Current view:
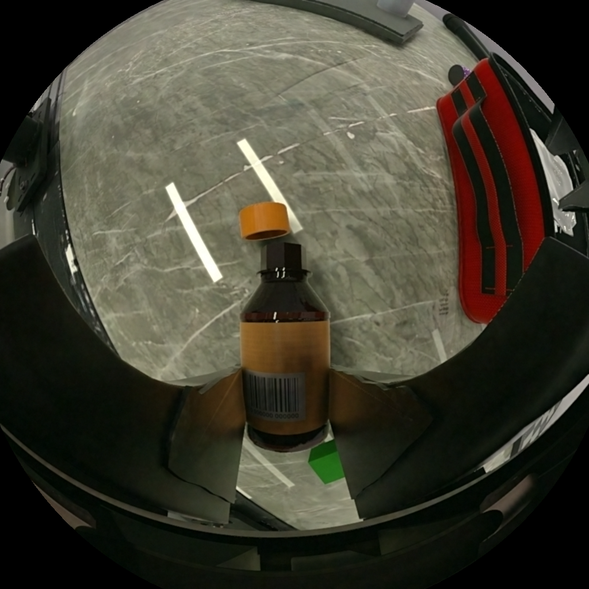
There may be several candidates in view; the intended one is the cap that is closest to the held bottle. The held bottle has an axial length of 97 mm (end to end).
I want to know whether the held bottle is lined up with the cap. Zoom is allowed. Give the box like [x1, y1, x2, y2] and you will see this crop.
[150, 160, 400, 410]
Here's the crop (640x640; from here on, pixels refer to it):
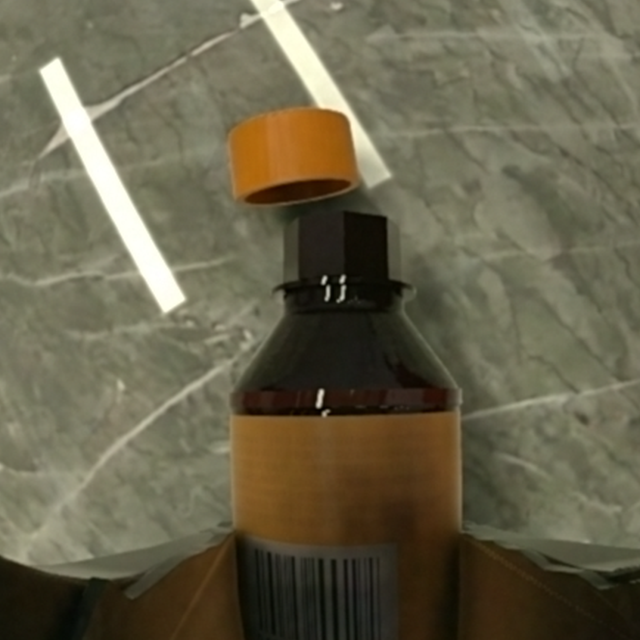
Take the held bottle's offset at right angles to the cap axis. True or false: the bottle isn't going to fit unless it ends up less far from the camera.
False
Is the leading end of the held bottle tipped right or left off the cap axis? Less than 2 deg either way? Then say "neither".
Right
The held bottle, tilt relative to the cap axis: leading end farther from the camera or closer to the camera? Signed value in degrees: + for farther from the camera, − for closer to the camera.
11
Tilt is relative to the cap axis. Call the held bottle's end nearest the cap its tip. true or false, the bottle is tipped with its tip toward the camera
false
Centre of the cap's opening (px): (297,192)
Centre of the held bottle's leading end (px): (341,227)
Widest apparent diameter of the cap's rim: 109 px
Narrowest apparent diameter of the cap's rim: 20 px
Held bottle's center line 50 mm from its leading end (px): (346,484)
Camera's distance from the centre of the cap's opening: 12.8 cm
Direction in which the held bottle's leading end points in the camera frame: [-0.02, -0.99, 0.10]
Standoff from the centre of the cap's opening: 10.9 mm
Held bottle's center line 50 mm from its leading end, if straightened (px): (379,469)
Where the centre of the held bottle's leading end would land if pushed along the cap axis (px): (333,174)
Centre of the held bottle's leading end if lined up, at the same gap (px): (304,239)
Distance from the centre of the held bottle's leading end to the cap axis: 15.2 mm
